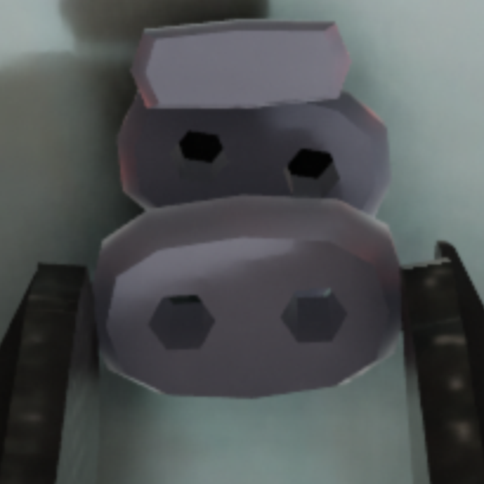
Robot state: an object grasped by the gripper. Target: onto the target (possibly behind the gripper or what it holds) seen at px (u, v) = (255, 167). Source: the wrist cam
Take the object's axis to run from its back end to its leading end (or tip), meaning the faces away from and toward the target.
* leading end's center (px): x=249, y=274
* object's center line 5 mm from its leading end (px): x=248, y=305
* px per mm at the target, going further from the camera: 12.3
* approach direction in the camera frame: [-0.06, -0.15, 0.99]

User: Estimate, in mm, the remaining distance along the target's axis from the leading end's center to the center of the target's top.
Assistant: Unclear when looking along the axis: roughly 4 to 17 mm. A side view would help.
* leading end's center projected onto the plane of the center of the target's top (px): x=249, y=232

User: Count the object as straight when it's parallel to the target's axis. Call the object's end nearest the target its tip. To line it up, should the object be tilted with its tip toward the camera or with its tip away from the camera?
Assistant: Tilt it 7° with its tip away from the camera.

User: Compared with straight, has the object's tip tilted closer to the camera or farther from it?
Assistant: Closer to the camera.

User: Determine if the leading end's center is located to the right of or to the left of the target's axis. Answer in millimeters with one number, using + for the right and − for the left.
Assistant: -0.6

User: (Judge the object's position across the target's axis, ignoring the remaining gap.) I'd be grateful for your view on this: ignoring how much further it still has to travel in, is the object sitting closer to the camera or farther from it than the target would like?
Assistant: farther

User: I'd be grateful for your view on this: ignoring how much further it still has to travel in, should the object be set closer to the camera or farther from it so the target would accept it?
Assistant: closer
